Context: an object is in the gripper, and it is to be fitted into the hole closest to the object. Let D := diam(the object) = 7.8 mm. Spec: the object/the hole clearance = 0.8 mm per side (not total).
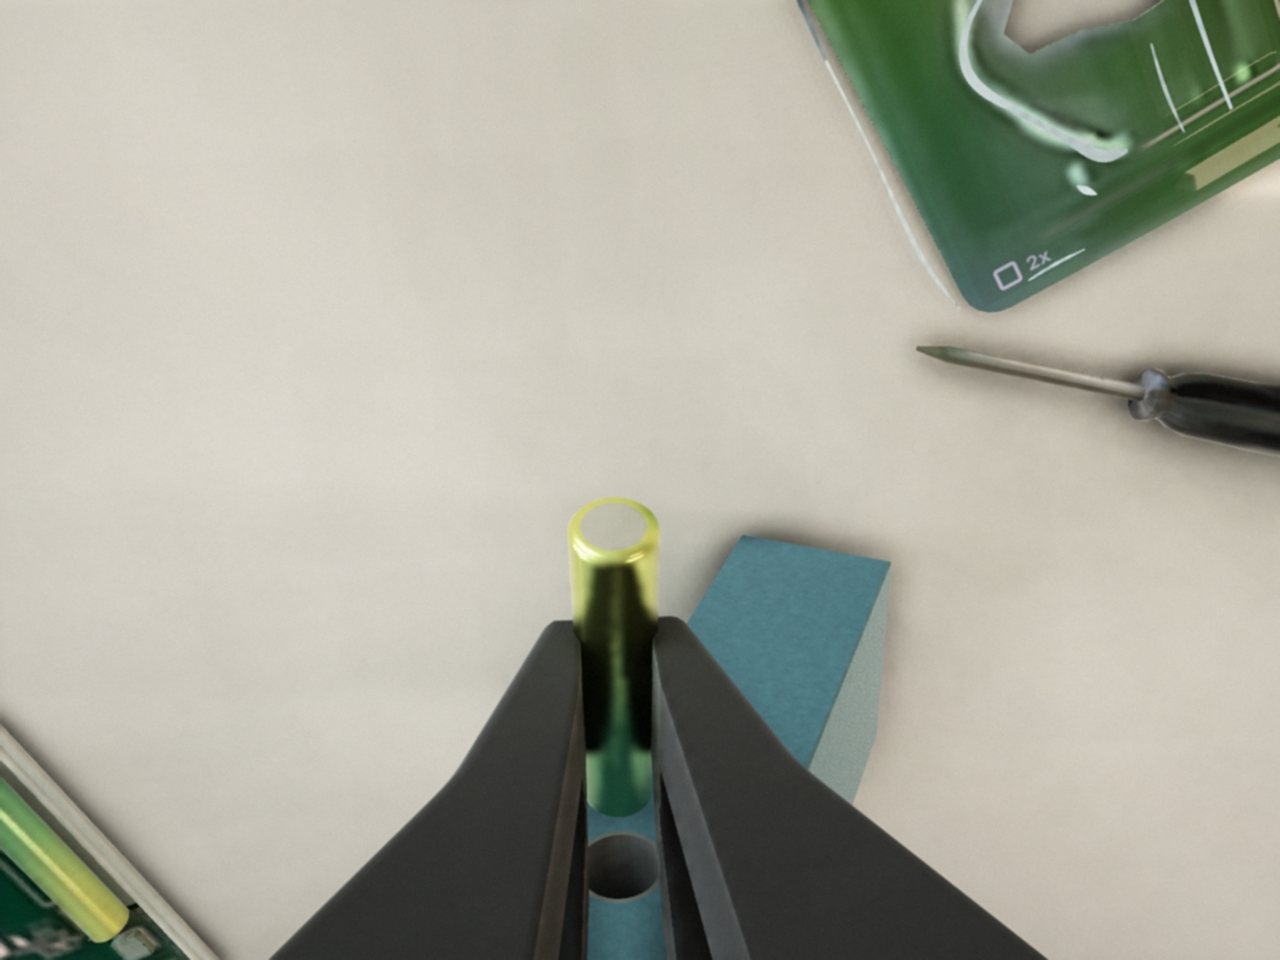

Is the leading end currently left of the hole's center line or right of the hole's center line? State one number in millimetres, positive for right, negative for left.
0.4
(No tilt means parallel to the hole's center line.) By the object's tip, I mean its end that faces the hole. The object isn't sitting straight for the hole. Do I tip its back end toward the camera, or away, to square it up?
Away
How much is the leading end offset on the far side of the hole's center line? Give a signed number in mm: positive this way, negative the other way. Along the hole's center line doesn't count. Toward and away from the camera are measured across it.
-0.4
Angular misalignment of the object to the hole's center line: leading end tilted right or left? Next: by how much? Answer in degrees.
left, 1°
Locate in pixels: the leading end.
[619, 791]
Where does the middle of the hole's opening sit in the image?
[619, 865]
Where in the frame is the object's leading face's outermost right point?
[654, 789]
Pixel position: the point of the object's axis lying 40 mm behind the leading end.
[613, 537]
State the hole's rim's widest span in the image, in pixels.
82 px
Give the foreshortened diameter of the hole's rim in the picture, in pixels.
64 px
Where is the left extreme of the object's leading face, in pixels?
[583, 793]
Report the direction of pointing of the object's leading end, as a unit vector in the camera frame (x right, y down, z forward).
[0.00, 0.73, 0.69]
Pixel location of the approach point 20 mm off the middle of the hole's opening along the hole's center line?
[611, 731]
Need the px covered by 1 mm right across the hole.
8.8
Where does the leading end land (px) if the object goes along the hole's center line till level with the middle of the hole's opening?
[623, 868]
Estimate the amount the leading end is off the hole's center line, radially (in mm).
0.6 mm
